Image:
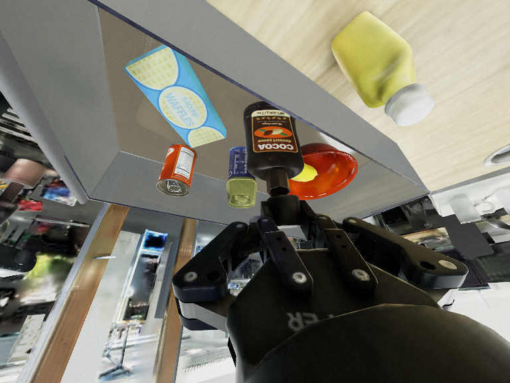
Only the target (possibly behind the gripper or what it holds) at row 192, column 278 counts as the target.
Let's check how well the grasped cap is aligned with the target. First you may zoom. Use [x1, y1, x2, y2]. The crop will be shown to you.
[220, 150, 320, 250]
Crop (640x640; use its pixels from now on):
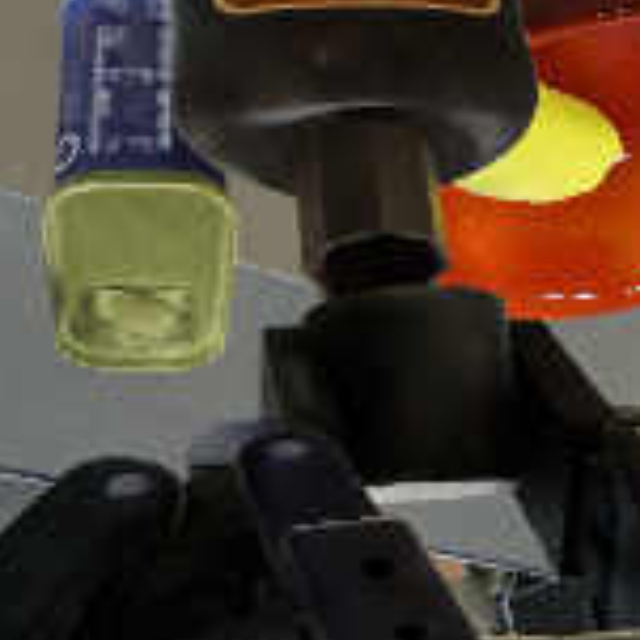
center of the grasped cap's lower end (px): [401, 311]
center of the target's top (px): [377, 270]
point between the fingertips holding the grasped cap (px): [396, 382]
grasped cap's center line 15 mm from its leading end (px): [410, 411]
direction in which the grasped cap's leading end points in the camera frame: [-0.04, -0.96, 0.29]
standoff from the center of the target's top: 17.9 mm
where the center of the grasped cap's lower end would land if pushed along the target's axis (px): [388, 213]
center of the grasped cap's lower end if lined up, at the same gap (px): [389, 364]
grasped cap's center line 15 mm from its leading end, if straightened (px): [414, 403]
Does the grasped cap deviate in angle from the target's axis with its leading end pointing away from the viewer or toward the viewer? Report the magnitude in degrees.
16° toward
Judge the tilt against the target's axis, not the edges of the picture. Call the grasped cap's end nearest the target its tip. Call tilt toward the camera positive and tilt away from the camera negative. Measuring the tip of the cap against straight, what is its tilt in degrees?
+16°
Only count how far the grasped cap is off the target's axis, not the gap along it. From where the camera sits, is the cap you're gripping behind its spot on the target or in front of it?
In front
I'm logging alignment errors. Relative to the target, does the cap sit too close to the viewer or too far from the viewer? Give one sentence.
It sits too close to the viewer.
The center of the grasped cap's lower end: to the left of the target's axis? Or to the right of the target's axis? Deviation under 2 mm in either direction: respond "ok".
right
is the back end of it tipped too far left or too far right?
left
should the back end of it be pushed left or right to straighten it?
right
